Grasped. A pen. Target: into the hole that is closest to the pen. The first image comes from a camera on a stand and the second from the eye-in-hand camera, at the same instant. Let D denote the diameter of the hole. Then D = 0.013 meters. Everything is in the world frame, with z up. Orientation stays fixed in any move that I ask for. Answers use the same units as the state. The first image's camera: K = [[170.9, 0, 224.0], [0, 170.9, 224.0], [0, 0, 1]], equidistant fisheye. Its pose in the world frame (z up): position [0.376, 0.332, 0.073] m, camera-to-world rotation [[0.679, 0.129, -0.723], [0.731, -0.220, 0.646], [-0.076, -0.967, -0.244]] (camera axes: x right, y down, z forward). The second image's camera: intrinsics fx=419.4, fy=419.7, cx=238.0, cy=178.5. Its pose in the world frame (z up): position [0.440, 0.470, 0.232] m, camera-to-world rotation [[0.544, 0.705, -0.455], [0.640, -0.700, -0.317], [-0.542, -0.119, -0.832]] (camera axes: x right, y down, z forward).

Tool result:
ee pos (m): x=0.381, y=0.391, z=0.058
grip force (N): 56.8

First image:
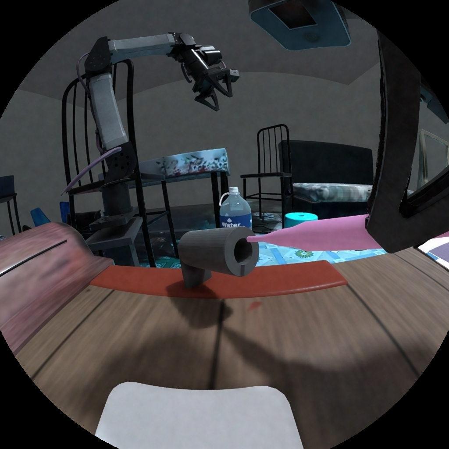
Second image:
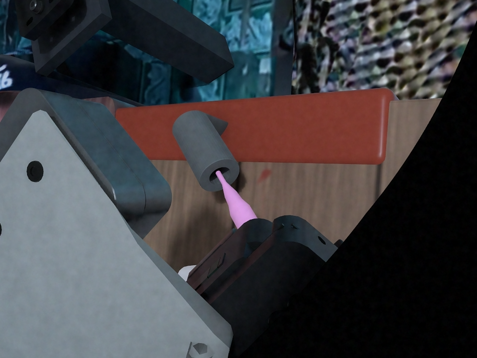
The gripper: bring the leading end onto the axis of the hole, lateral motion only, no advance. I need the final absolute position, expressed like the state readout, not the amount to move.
x=0.382, y=0.388, z=0.053
